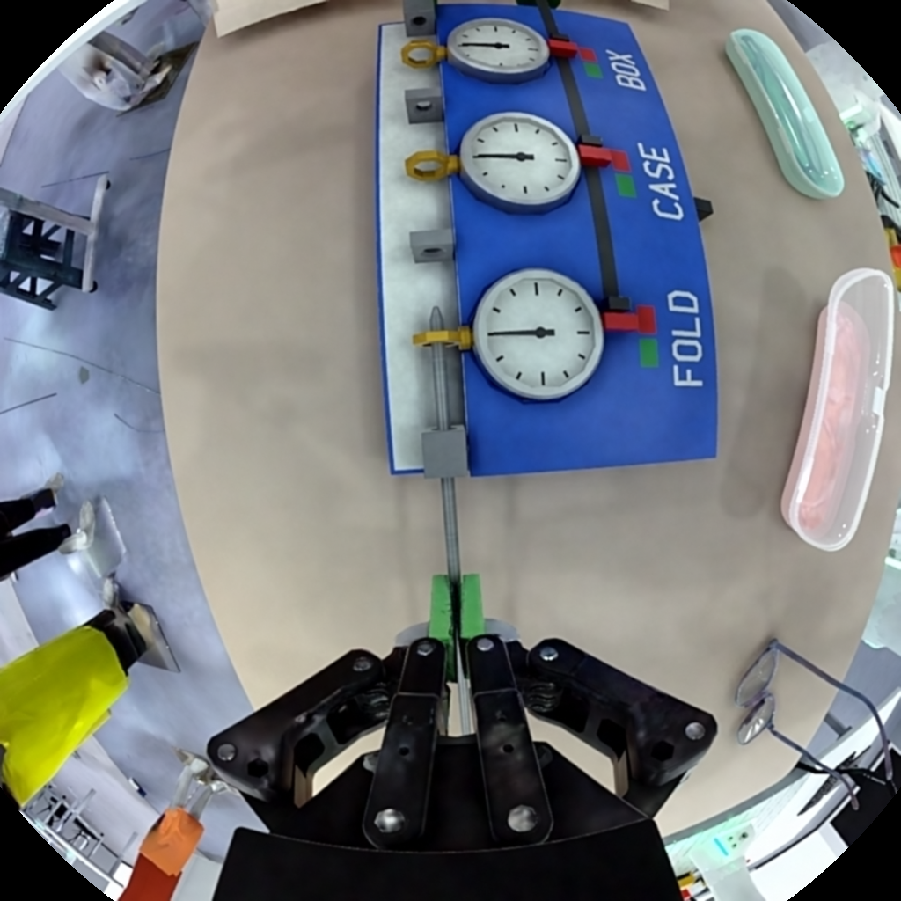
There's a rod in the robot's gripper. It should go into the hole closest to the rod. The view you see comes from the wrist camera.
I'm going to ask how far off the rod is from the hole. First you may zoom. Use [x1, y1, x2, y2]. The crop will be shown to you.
[290, 210, 500, 420]
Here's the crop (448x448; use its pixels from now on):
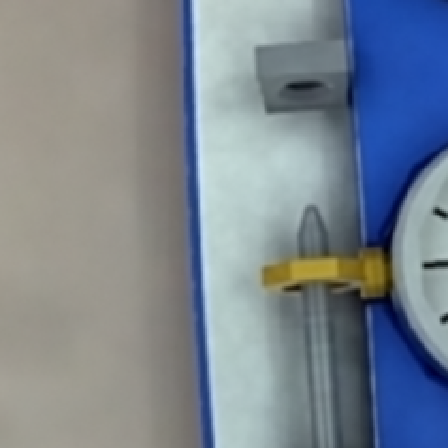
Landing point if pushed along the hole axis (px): (304,85)
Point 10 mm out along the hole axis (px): (307,144)
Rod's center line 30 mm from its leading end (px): (323,385)
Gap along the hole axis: 2.14 cm

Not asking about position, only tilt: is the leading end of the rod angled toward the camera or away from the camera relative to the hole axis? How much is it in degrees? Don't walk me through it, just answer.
Away, 1°

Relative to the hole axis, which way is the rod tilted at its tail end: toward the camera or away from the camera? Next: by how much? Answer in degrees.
Toward, 1°
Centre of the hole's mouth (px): (304,90)
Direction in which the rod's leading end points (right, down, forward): [-0.07, -0.99, -0.16]

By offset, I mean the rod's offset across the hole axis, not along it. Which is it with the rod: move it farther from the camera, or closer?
Move it farther from the camera, 2.6 mm.

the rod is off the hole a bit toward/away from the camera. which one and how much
toward, 2.6 mm
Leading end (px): (310,205)
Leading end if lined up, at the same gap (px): (311,208)
